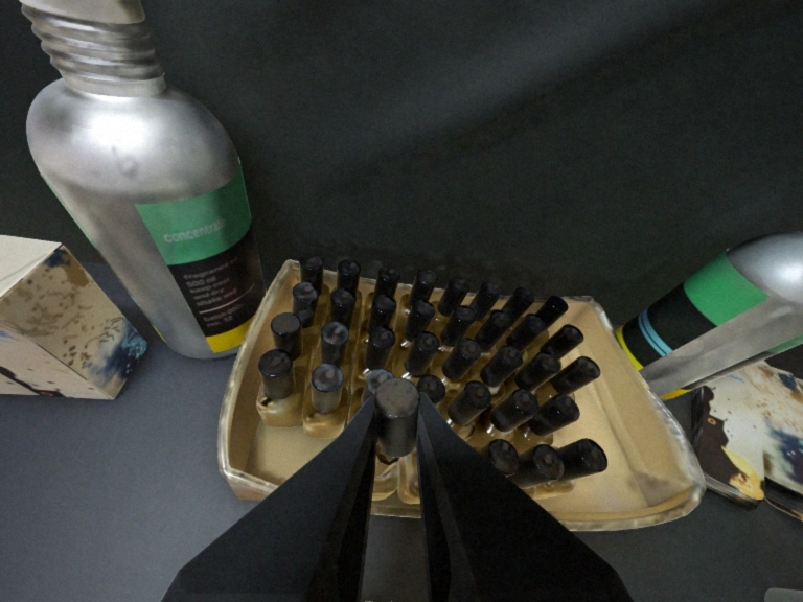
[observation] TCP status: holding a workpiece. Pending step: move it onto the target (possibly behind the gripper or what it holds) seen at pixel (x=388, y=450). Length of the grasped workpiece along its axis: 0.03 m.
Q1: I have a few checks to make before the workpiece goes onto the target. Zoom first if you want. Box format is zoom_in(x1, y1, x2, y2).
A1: zoom_in(370, 380, 480, 490)
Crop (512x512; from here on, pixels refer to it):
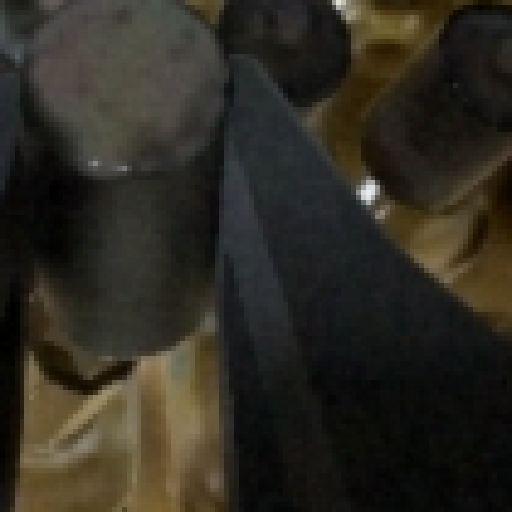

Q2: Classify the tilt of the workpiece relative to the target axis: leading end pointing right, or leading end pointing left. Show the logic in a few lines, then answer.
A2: Leading end at (128, 268)
20 mm back along its center line: (126, 142)
If it were straight, that would be at (183, 192)
The difference has a component of 54.9 px left
At about 13.0 px/mm, that's 54.9 / 13.0 = 4.2 mm
Its top leans asin(4.2 / 20) = 12° that way, so its leading end points right
So: right

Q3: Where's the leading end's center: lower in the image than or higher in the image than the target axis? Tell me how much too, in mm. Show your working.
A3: Leading end at (128, 268), target at (84, 327)
Gap along the axis ≈ 19.9 mm
Pushed straight on, it lands at (86, 326)
Its miss has a component of 0.3 px up in the image
Scale that way ≈ 11.38 px/mm
Offset = 0.3 / 11.38 = 0.0 mm
So: 0.0 mm

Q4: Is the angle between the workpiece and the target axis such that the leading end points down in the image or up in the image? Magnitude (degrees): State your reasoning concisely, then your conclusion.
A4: Leading end at (128, 268)
20 mm back along its center line: (126, 142)
If it were straight, that would be at (183, 192)
The difference has a component of 49.0 px up in the image
At about 13.55 px/mm, that's 49.0 / 13.55 = 3.6 mm
Its top leans asin(3.6 / 20) = 10° that way, so its leading end points down in the image
So: 10° down
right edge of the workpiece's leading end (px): (220, 264)
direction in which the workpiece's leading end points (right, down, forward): [0.00, 0.78, 0.63]
